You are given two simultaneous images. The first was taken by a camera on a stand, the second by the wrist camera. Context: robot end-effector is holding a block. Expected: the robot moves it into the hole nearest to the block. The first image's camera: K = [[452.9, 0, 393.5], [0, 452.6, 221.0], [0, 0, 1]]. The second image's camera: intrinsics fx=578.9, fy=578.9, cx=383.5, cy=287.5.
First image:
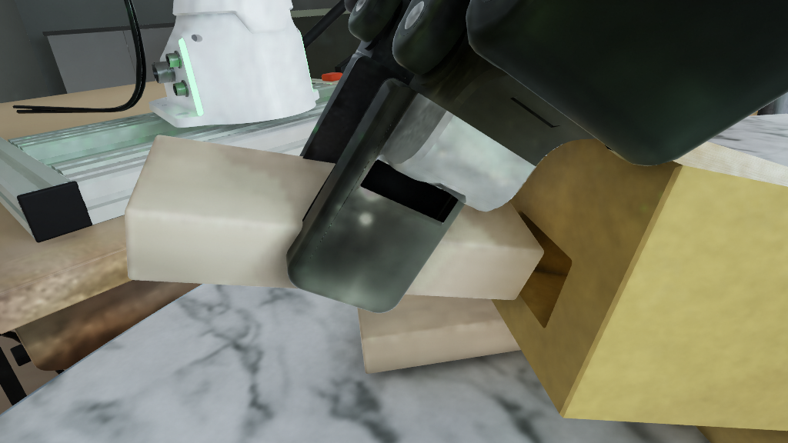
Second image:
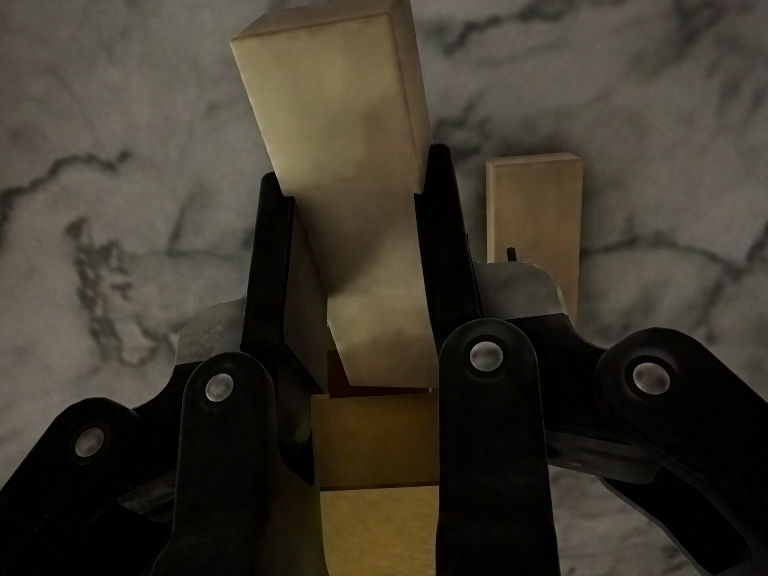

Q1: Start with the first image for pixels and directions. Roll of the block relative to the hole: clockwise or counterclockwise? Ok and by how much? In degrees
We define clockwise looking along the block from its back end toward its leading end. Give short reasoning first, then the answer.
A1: Across its leading end, its midline runs from (494, 263) to (521, 215)
Matched to the hole, that would run from (497, 267) to (518, 211)
So it's rolled about 13° clockwise
=> 13 degrees clockwise
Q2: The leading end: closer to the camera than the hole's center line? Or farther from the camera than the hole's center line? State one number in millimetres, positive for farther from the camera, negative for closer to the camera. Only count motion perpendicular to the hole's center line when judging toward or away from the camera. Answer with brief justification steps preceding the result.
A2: The first image: leading end at (507, 240), hole at (530, 264)
The second image: leading end at (408, 364), hole at (374, 370)
Let g be the gap along the axis, d the offset away from the first image's camera, and s the offset downward in the first image
s ≈ -4.5 mm
In the first image it looks 5.8 mm out along the axis: 0.87 g + 0.49 d + 0.01 s = 5.8
In the second image it looks 7.9 mm across the axis (right is positive): 0.94 d - 0.33 s = 7.9
Solving: g = 2.9 mm, d = 6.8 mm
=> 6.8
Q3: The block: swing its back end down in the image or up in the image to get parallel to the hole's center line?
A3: up
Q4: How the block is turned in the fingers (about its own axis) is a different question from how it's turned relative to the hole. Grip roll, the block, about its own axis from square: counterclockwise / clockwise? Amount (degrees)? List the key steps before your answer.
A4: Across its leading end, its midline runs from (494, 263) to (521, 215)
Square in the fingers, that would run from (497, 267) to (518, 212)
So it's rolled about 11° clockwise
=> 11 degrees clockwise
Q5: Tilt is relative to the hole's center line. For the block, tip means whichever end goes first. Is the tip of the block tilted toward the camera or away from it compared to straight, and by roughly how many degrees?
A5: Away from the camera, 7°
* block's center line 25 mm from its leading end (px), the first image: (407, 229)
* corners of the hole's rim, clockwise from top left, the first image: (519, 208), (573, 261), (544, 330), (499, 266)
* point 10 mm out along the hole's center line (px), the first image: (488, 258)
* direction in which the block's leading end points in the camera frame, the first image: [0.94, 0.10, 0.34]
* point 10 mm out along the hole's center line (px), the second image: (370, 338)
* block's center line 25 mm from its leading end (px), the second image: (386, 278)
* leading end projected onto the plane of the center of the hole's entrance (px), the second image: (409, 373)
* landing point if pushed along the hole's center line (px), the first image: (518, 242)
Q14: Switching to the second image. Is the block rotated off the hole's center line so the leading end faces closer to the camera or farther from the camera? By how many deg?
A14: 1 degree farther
